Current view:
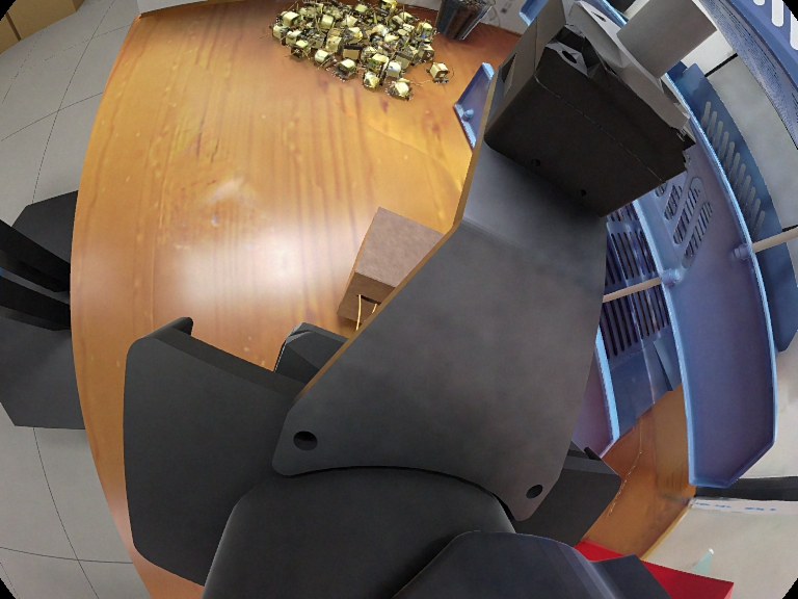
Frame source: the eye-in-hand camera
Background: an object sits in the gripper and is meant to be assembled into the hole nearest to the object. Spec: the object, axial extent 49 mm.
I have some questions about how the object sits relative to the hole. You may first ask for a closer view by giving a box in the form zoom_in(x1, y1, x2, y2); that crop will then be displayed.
zoom_in(330, 240, 440, 350)
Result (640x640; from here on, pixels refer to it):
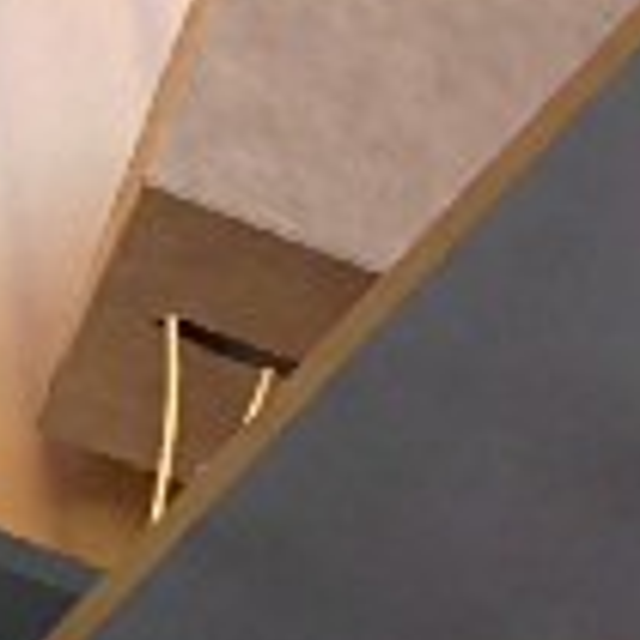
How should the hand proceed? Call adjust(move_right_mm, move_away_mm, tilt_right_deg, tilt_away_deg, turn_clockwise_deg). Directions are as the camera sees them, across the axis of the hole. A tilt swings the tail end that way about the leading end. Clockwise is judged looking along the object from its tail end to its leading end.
adjust(0.0, 0.4, -1, 6, 0)
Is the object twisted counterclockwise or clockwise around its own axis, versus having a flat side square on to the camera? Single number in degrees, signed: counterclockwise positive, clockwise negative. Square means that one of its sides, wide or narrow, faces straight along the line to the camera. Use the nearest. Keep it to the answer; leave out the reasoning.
-23
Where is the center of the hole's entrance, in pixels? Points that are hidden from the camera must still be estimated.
x=281, y=367
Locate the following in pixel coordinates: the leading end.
x=279, y=375
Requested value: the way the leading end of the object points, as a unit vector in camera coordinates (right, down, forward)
[0.17, -0.78, 0.60]
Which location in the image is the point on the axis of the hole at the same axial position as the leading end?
x=278, y=377
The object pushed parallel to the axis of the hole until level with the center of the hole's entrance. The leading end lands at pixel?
x=282, y=365
